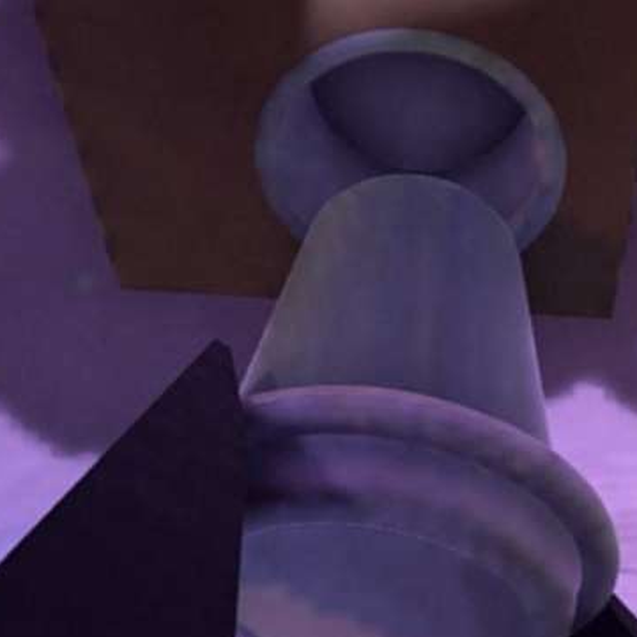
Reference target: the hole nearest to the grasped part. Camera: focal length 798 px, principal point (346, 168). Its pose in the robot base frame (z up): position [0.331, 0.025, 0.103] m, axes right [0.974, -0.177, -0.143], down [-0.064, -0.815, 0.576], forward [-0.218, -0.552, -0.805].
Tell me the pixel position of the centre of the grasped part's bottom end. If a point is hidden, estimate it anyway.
(411, 251)

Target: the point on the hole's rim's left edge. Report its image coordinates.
(275, 154)

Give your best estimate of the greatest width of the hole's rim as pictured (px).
269

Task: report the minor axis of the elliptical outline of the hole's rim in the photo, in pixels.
217

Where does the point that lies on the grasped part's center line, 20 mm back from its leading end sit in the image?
(395, 387)

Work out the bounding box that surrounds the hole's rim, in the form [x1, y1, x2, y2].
[276, 50, 543, 270]

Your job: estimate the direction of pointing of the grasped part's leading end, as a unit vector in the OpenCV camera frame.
[0.15, -0.59, 0.80]

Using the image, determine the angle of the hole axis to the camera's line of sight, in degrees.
36

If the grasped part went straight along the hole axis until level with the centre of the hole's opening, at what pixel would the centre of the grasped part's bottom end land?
(414, 229)

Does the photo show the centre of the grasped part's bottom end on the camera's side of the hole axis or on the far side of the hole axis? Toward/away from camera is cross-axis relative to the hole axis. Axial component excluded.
Far side

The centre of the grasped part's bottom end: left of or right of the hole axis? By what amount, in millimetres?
2 mm right

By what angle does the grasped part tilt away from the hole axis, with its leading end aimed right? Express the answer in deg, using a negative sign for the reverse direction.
0

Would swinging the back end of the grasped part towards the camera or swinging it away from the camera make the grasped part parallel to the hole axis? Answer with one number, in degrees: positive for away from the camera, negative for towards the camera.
-1

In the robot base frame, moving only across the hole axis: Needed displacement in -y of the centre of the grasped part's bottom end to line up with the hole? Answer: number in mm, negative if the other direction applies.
-9

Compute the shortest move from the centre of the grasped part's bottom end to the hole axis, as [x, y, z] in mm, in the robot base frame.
[0.2, 8.8, 0.0]

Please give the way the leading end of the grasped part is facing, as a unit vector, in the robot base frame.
[0.01, 0.01, -1.00]

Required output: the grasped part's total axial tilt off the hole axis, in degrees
1
